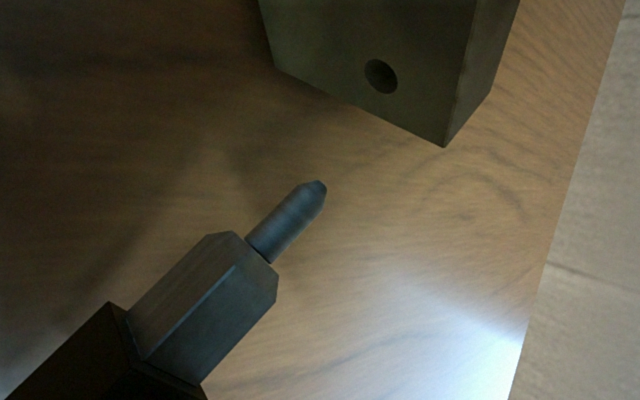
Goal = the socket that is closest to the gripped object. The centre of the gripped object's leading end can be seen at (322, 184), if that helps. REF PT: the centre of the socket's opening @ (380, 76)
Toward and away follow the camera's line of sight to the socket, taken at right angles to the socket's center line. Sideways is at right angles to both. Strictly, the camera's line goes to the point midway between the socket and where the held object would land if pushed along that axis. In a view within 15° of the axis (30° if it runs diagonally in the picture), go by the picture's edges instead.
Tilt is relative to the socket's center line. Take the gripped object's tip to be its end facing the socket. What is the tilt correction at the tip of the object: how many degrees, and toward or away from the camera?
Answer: 8° away from the camera
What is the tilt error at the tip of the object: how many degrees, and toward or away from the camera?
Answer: 8° toward the camera
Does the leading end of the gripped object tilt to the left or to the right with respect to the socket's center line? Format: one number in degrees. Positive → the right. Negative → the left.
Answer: 1
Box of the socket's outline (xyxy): [364, 58, 397, 93]
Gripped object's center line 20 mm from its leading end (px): (225, 283)
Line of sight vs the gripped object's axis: 76°
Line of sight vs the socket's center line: 51°
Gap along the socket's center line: 22.1 mm
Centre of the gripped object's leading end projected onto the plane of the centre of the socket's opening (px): (404, 96)
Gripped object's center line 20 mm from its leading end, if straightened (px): (227, 286)
